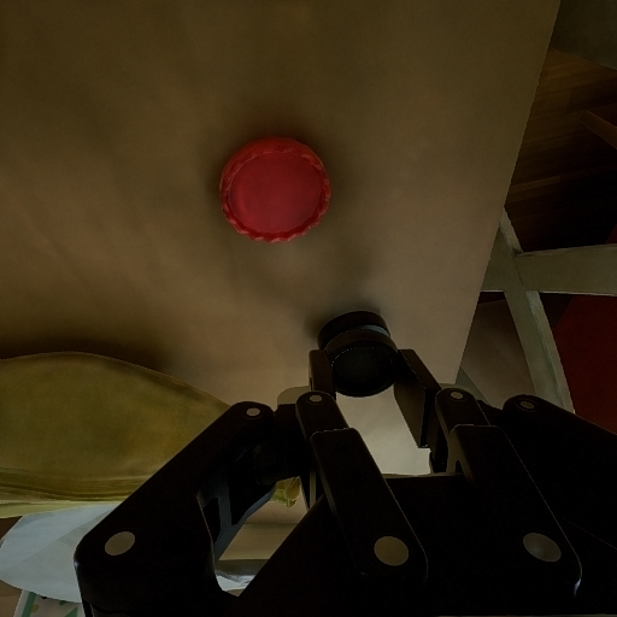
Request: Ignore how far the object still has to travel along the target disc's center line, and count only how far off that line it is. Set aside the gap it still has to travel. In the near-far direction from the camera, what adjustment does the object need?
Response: Move it farther from the camera.
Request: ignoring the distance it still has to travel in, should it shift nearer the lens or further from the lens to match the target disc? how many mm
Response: further from the lens, 3.2 mm
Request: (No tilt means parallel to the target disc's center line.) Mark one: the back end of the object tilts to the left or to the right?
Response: left
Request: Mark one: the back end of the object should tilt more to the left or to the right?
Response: right
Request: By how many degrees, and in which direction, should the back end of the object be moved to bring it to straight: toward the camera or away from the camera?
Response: 15°, away from the camera
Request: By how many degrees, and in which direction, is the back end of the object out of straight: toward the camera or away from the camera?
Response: 15°, toward the camera
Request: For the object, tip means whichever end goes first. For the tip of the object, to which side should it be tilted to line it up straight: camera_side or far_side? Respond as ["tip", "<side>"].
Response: ["tip", "camera_side"]
